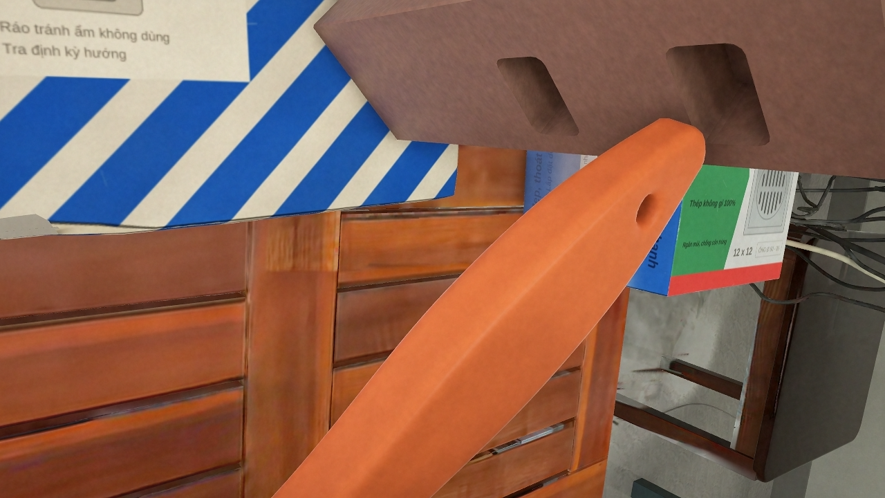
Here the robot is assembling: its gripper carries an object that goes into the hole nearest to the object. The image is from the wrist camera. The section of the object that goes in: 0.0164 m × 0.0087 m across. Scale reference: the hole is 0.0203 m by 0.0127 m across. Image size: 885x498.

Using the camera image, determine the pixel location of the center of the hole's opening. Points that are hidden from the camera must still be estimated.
(718, 97)
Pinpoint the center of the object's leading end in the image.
(688, 133)
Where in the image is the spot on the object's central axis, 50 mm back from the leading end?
(472, 366)
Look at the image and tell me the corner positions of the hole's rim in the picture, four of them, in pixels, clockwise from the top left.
(661, 47), (741, 42), (773, 146), (698, 142)
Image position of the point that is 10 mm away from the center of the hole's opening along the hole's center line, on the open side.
(688, 142)
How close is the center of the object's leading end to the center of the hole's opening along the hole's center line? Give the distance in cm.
0.66 cm
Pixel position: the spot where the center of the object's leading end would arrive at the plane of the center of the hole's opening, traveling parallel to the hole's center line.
(708, 104)
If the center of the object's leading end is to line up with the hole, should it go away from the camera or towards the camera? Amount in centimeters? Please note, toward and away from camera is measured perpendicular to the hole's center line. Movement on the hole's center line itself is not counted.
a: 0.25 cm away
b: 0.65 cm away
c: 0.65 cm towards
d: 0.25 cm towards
d
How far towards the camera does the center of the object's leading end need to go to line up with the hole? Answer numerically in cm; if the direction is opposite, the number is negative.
+0.25
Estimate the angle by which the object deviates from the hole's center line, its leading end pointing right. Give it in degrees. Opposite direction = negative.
+8
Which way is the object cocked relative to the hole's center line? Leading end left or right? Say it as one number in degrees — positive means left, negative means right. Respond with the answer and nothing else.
-8
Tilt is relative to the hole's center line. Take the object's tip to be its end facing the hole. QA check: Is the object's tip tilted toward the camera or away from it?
The tip is tilted 6° toward the camera.
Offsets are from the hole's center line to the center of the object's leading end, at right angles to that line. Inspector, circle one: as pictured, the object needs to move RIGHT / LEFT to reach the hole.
Right
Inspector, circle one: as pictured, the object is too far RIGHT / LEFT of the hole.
Left
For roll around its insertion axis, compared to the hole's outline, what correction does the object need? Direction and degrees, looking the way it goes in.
Counterclockwise 10°
